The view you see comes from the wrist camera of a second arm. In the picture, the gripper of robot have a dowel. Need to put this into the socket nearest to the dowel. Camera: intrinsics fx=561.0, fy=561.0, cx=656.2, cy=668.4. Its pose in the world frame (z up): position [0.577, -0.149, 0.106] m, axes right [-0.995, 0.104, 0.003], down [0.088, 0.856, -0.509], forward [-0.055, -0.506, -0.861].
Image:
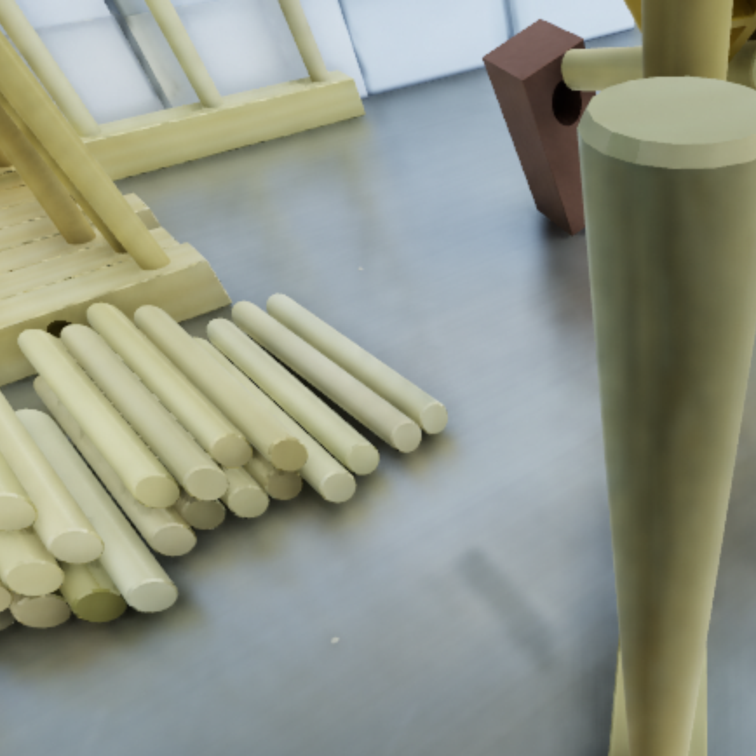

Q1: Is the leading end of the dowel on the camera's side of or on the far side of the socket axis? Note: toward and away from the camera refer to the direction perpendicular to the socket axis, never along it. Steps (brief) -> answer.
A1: Leading end at (572, 70), socket at (567, 103)
Gap along the axis ≈ 5.1 mm
Pushed straight in, it lands at (565, 66)
Its miss has a component of 9.4 px towards the camera
Scale that way ≈ 2.82 px/mm
Offset = 9.4 / 2.82 = 3.3 mm
Answer: camera's side
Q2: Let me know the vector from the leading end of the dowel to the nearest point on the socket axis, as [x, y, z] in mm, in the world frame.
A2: [0.5, 0.3, -8.8]
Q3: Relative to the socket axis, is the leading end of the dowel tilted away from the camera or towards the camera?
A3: away
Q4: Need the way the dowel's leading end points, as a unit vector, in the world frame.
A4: [0.50, -0.85, -0.18]
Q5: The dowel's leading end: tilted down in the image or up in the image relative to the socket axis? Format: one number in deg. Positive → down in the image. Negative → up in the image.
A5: +10
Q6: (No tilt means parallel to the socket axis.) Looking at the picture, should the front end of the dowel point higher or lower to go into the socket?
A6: higher
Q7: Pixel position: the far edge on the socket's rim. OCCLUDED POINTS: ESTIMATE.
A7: (581, 110)
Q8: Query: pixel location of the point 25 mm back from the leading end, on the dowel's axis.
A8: (614, 70)
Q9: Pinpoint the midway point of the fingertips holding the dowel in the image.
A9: (689, 77)
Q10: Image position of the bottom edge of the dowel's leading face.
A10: (570, 89)
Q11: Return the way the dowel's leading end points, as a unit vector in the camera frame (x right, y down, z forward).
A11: [-0.59, -0.59, 0.56]
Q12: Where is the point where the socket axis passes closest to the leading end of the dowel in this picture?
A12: (574, 107)
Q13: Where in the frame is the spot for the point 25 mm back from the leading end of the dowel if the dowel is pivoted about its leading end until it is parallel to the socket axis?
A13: (614, 91)
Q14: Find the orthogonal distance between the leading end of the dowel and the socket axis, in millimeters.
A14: 8.8
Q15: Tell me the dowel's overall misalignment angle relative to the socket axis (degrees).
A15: 10
